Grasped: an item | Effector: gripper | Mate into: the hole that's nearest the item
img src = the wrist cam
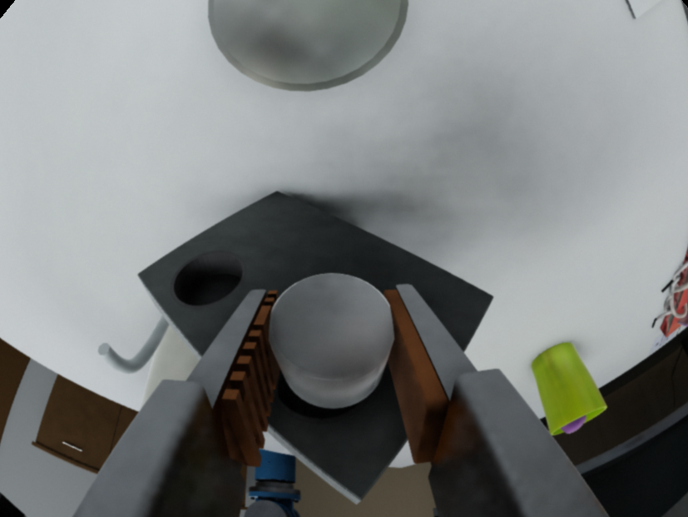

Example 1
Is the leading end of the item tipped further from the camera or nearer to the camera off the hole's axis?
further
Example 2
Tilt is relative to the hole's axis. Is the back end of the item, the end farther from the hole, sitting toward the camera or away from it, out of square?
Toward the camera
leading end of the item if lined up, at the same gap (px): (320, 359)
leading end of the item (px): (333, 358)
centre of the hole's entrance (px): (321, 370)
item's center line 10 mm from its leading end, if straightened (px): (332, 336)
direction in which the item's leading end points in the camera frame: [-0.02, 0.61, 0.79]
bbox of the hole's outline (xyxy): [271, 330, 371, 418]
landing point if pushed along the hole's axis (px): (333, 369)
